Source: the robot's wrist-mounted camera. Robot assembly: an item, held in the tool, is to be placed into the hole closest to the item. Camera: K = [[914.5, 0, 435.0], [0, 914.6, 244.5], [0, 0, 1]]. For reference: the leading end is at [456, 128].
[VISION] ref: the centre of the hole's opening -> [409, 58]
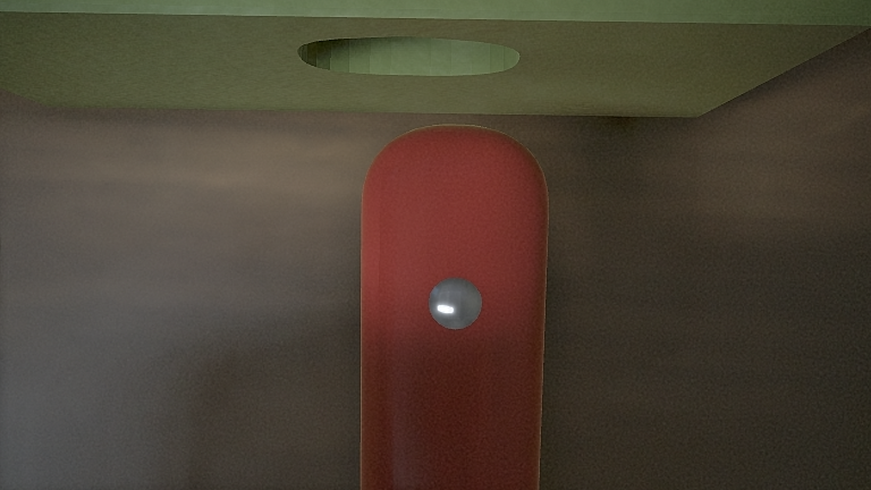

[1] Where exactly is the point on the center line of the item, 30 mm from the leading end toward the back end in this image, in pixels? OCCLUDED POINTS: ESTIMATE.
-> [449, 466]

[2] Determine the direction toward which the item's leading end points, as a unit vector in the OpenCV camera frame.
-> [0.02, -1.00, 0.08]

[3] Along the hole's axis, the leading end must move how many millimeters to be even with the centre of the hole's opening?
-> 6 mm

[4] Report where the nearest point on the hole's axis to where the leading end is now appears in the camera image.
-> [408, 127]

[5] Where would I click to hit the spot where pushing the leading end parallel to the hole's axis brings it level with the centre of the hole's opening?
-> [457, 58]

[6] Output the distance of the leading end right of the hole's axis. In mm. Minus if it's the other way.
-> 4

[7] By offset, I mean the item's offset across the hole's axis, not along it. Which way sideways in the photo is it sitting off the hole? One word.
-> right

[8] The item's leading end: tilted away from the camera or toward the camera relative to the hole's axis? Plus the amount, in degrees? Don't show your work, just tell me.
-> away, 4°

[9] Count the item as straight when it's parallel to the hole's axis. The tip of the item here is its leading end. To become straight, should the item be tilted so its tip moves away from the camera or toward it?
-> It should be tilted so its tip moves toward the camera.
